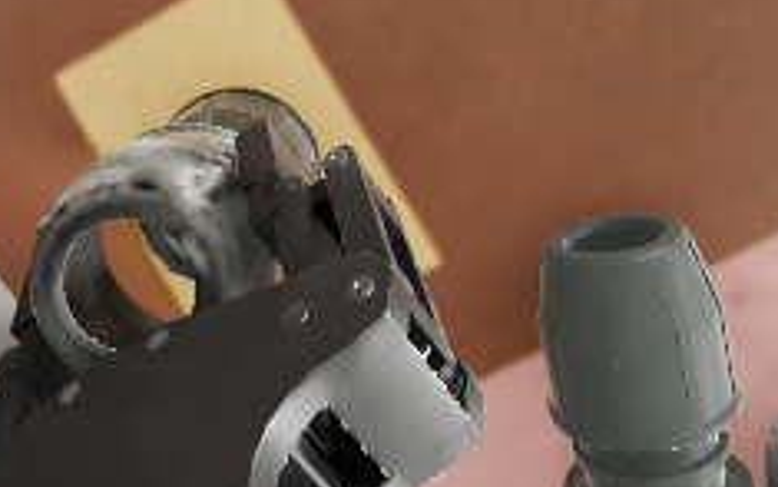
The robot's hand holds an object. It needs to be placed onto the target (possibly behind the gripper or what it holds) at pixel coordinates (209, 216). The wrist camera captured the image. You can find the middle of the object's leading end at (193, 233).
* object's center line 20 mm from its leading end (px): (167, 254)
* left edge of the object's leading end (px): (86, 228)
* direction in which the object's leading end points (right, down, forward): [0.16, -0.10, 0.98]
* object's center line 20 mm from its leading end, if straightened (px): (172, 266)
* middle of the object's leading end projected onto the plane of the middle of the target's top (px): (212, 202)
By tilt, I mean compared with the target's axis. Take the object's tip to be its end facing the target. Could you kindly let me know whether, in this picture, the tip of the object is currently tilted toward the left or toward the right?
The tip is tilted toward the right.
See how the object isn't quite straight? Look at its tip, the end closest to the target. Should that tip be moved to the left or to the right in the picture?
Left
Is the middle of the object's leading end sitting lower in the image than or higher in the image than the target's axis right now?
higher
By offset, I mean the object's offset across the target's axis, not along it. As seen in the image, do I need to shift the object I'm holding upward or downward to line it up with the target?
downward
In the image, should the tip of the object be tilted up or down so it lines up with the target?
up
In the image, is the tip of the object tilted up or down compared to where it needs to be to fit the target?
down
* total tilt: 7°
